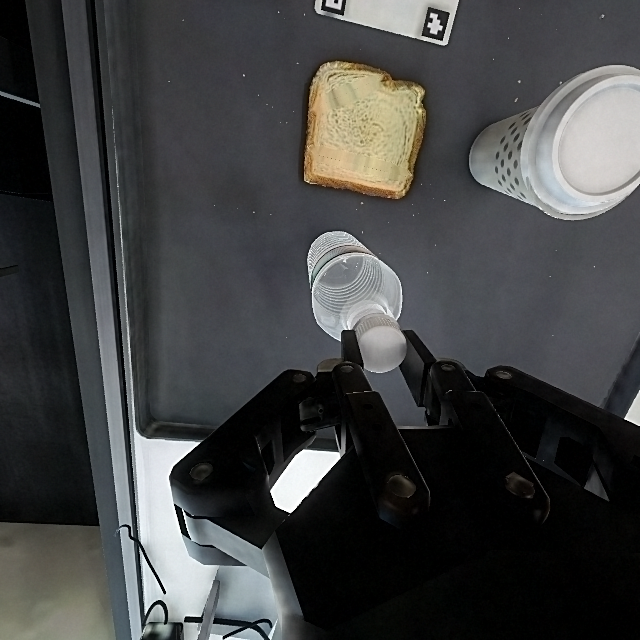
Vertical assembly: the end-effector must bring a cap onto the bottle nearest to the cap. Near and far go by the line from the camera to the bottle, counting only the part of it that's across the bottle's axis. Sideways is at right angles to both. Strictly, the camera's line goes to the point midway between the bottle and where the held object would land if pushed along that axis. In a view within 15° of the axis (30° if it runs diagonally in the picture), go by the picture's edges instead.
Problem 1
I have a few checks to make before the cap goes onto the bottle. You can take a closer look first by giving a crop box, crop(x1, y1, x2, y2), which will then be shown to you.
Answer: crop(320, 290, 420, 390)
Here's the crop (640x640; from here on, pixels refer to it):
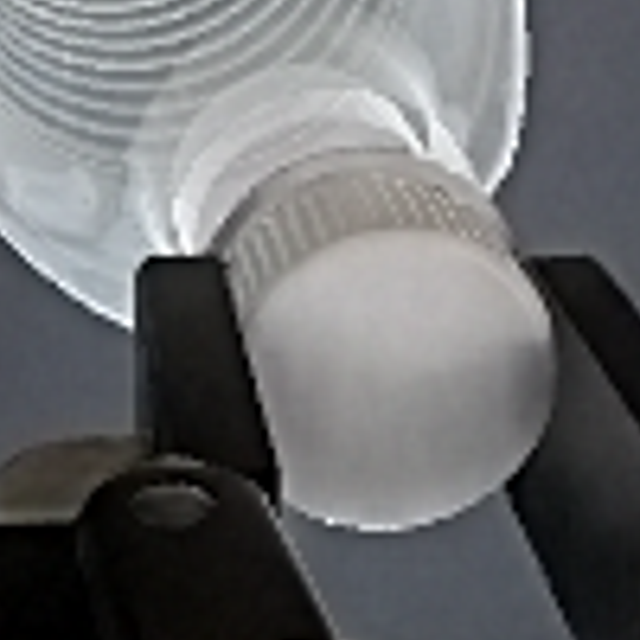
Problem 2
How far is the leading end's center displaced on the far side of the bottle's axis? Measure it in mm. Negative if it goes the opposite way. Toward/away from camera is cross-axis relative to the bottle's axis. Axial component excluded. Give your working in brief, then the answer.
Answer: Leading end at (354, 299), bottle at (322, 242)
Gap along the axis ≈ 2.8 mm
Pushed straight on, it lands at (347, 285)
Its miss has a component of 49.5 px away from the camera
Scale that way ≈ 10.82 px/mm
Offset = 49.5 / 10.82 = 4.6 mm
Answer: 4.6
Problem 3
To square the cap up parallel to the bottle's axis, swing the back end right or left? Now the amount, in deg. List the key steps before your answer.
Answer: Leading end at (354, 299)
10 mm back along its center line: (378, 351)
If it were straight, that would be at (380, 353)
The difference has a component of 1.6 px left
At about 12.97 px/mm, that's 1.6 / 12.97 = 0.1 mm
Its back end leans asin(0.1 / 10) = 1° that way, so its leading end points right
Answer: 1° right
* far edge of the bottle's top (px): (375, 349)
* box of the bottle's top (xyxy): [189, 116, 455, 361]
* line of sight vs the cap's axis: 26°
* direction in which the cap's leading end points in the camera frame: [-0.03, -0.36, 0.93]
